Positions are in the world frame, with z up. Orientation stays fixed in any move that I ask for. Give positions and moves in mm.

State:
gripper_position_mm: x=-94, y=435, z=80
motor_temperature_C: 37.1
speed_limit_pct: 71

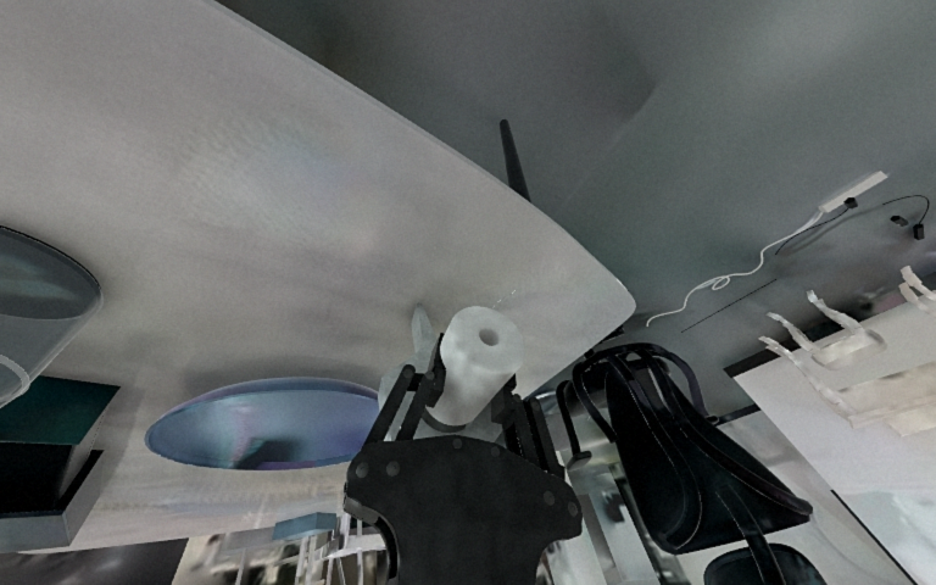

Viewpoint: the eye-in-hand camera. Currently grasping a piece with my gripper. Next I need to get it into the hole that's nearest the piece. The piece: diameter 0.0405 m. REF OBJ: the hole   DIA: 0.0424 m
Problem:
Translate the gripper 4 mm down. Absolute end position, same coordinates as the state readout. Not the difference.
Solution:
x=-94, y=435, z=76
